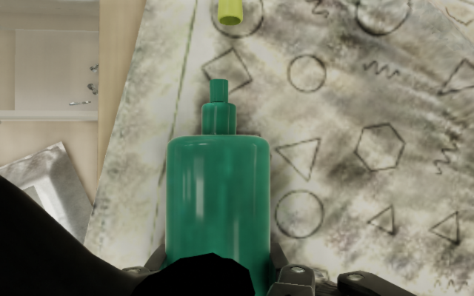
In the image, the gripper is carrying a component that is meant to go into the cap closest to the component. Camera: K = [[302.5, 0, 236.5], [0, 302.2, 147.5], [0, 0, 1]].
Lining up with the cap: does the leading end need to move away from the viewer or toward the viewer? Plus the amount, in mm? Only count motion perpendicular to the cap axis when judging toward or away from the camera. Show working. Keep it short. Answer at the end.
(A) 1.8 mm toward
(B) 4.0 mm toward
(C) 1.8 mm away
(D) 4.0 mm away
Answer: Leading end at (219, 81), cap at (230, 20)
Gap along the axis ≈ 28.5 mm
Pushed straight in, it lands at (219, 18)
Its miss has a component of 1.7 px toward the viewer
Scale that way ≈ 0.94 px/mm
Offset = 1.7 / 0.94 = 1.8 mm
=> C
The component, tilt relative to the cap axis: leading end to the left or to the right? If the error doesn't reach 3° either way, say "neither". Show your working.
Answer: Leading end at (219, 81)
50 mm back along its center line: (219, 190)
If it were straight, that would be at (218, 190)
The difference has a component of 0.8 px to the right
At about 2.21 px/mm, that's 0.8 / 2.21 = 0.4 mm
Its tail end leans asin(0.4 / 50) = 0° that way
=> neither
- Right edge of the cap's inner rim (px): (240, 21)
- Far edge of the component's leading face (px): (219, 83)
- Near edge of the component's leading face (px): (218, 78)
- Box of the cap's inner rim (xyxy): [219, 16, 240, 25]
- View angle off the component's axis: 76°
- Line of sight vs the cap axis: 66°
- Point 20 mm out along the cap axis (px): (229, 63)
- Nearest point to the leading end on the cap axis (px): (229, 82)
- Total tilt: 1°
